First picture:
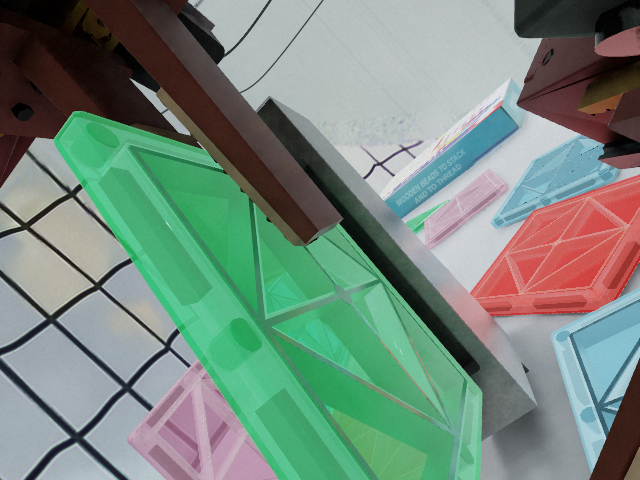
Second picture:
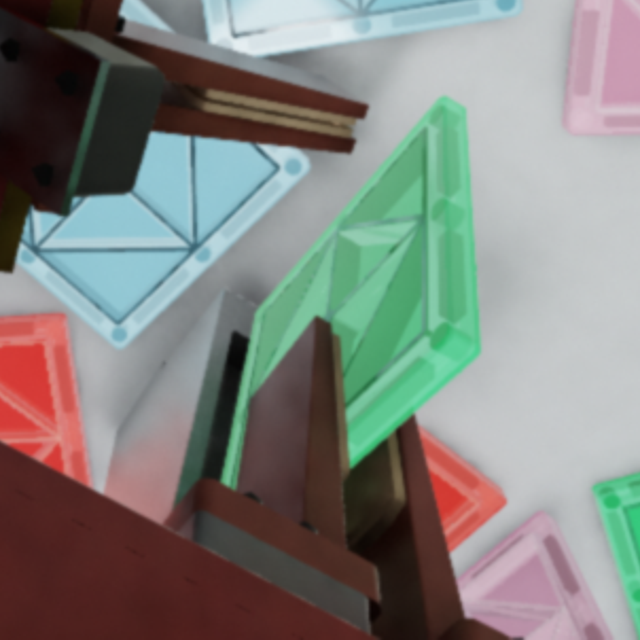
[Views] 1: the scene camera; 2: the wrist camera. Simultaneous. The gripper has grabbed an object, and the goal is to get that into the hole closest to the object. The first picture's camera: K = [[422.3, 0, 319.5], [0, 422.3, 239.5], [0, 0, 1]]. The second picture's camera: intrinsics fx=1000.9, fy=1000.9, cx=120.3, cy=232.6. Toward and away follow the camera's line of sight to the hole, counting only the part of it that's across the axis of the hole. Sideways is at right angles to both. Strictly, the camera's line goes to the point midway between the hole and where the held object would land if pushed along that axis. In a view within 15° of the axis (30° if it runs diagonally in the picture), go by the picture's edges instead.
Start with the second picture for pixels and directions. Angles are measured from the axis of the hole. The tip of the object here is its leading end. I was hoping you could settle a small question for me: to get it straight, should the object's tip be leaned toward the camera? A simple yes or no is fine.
Yes
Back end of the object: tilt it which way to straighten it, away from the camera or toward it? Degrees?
Away from the camera, 4°
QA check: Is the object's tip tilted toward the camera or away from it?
The tip is tilted 4° away from the camera.
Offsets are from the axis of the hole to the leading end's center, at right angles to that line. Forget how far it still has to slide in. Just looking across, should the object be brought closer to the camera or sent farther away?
closer
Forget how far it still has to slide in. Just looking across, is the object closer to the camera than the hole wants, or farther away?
farther away
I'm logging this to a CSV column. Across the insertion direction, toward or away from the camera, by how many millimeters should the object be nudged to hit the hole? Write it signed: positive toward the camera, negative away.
5.2
